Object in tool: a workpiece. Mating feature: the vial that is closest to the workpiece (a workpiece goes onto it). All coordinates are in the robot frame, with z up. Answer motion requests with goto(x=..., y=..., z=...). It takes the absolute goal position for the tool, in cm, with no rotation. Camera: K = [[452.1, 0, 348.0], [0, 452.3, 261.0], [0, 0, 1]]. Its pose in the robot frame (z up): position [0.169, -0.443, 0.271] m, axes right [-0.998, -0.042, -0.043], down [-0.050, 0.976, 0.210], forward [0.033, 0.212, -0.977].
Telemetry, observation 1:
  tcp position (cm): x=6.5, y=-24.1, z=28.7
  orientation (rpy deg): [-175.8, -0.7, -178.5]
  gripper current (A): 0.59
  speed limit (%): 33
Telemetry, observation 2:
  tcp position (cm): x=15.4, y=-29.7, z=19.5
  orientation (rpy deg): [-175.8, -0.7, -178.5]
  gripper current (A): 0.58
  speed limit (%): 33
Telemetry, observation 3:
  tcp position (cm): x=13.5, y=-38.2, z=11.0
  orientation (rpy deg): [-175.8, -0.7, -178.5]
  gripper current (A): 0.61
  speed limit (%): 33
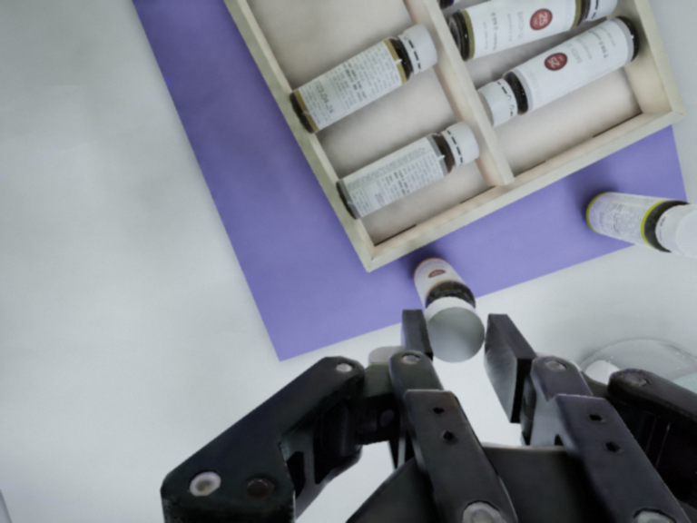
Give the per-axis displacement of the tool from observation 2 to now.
x=-1.9, y=-8.5, z=-8.5
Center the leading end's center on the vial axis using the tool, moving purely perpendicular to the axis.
goto(x=12.6, y=-37.5, z=11.0)
